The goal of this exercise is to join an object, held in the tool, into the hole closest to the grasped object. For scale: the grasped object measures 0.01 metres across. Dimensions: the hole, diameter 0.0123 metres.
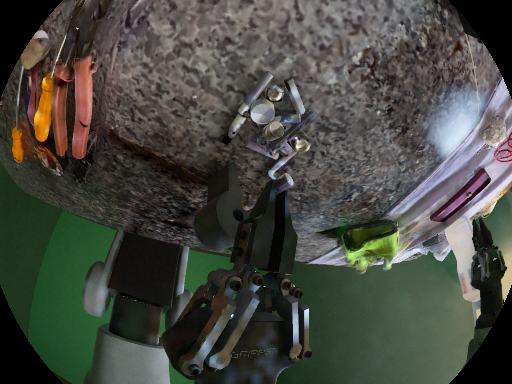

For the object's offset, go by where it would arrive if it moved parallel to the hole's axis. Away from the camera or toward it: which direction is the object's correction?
Away from the camera.

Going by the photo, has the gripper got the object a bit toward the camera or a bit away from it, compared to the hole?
A bit toward the camera, 3.5 mm.

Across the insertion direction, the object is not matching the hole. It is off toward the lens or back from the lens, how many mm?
Toward the lens, 3.5 mm.

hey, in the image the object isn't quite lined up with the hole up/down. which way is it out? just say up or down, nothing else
up
